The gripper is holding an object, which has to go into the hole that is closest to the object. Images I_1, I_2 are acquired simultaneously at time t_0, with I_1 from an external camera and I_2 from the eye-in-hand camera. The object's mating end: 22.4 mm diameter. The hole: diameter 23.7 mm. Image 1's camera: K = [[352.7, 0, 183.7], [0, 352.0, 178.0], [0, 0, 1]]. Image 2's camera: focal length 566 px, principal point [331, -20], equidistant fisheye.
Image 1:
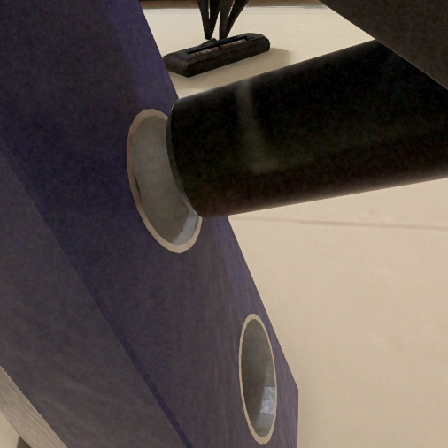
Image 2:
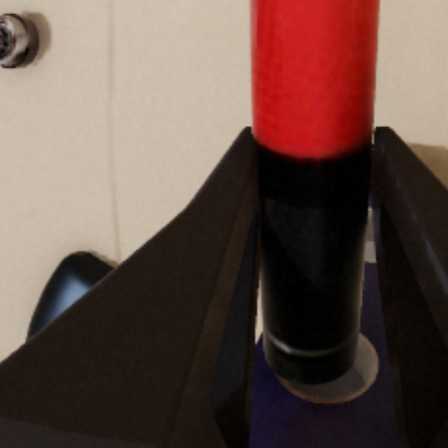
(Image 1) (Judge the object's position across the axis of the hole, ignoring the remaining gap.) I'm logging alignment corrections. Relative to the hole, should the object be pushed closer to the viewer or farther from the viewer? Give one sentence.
It should be pushed closer to the viewer.
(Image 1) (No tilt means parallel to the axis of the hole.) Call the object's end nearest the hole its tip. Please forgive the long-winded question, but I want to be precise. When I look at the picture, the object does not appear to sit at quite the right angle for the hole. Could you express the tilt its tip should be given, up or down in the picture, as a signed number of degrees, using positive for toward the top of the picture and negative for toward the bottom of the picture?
-2°
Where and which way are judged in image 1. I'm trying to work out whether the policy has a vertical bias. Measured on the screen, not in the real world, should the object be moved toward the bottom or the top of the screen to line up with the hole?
Bottom
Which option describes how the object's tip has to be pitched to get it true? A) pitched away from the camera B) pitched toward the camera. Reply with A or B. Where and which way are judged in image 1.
A
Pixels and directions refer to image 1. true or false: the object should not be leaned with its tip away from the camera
false
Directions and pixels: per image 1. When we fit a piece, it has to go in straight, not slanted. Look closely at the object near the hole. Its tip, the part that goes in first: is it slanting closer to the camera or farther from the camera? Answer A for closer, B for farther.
A
